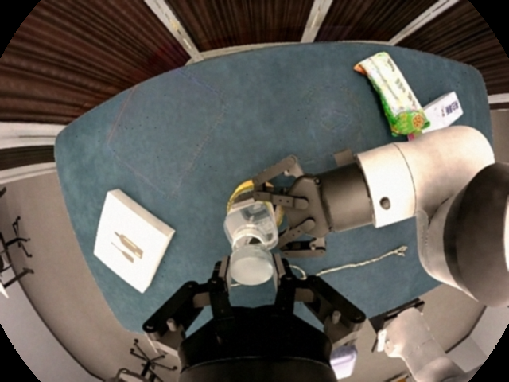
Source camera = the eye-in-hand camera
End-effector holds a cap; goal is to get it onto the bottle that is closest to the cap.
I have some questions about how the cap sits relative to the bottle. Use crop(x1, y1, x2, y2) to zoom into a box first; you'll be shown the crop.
crop(210, 210, 310, 310)
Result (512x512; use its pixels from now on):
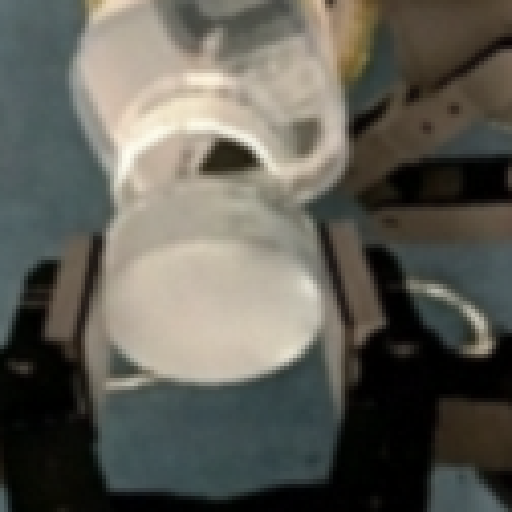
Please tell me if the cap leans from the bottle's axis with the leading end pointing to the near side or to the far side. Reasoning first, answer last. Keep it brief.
If it were straight, the cap would be seen about 32° from end-on
It's seen about 46° from end-on
Its rear end leans 46 - 32 = 14° to the far side, so its leading end points to the near side
Answer: near side
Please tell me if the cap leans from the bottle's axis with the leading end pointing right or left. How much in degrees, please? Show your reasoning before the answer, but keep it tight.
Leading end at (211, 250)
10 mm back along its center line: (213, 288)
If it were straight, that would be at (208, 278)
The difference has a component of 6.2 px right
At about 5.45 px/mm, that's 6.2 / 5.45 = 1.1 mm
Its rear end leans asin(1.1 / 10) = 6° that way, so its leading end points left
Answer: 6° left
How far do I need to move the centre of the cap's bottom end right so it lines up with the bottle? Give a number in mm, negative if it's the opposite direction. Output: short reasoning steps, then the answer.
Leading end at (211, 250), bottle at (199, 200)
Gap along the axis ≈ 9.6 mm
Pushed straight on, it lands at (214, 225)
Its miss has a component of 17.6 px right
Scale that way ≈ 5.02 px/mm
Offset = 17.6 / 5.02 = 3.5 mm
Answer: -3.5
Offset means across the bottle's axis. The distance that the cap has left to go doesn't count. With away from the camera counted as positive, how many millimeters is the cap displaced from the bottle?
5.4 mm
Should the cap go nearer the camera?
Yes
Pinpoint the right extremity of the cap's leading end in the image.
(315, 253)
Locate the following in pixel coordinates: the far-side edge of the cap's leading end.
(199, 317)
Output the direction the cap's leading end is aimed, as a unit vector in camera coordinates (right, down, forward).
[-0.05, -0.44, 0.90]
